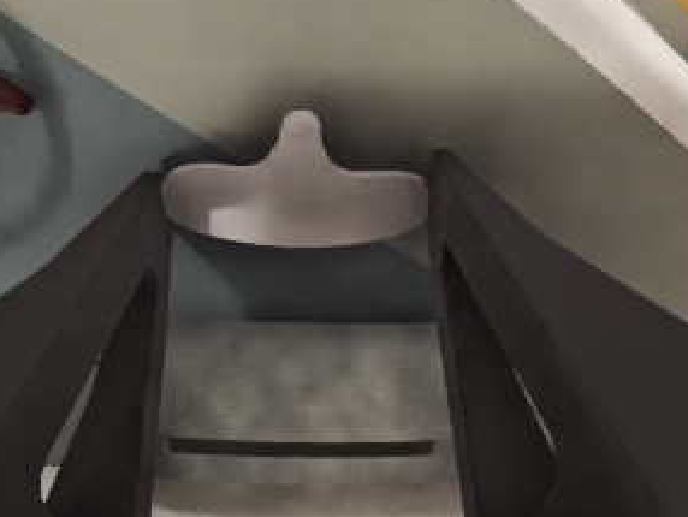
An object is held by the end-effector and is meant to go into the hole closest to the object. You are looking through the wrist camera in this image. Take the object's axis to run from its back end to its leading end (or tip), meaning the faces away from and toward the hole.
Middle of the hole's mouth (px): (302, 450)
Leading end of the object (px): (291, 244)
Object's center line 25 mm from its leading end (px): (300, 125)
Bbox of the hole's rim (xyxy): [164, 436, 438, 455]
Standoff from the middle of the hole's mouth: 24.1 mm
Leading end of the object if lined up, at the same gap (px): (309, 365)
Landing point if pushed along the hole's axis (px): (287, 336)
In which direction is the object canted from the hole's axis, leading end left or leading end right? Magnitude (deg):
Left, 1°
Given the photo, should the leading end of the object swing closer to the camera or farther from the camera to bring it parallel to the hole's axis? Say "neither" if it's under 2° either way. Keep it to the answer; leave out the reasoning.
Closer
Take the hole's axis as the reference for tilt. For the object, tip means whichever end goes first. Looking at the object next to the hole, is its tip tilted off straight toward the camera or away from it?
Its tip is tilted off away from the camera.
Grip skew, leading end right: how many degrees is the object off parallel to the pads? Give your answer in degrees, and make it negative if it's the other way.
-5
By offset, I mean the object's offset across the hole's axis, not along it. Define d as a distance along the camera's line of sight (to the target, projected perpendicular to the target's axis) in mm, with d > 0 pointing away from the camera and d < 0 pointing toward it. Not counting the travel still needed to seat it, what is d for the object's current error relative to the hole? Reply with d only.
25.1
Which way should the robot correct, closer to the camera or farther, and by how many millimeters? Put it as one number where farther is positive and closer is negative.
-25.1 mm
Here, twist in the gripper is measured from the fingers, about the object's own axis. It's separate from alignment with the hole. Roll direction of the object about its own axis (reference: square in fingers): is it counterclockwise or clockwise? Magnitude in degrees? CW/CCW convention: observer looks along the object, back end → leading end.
Counterclockwise, 1°
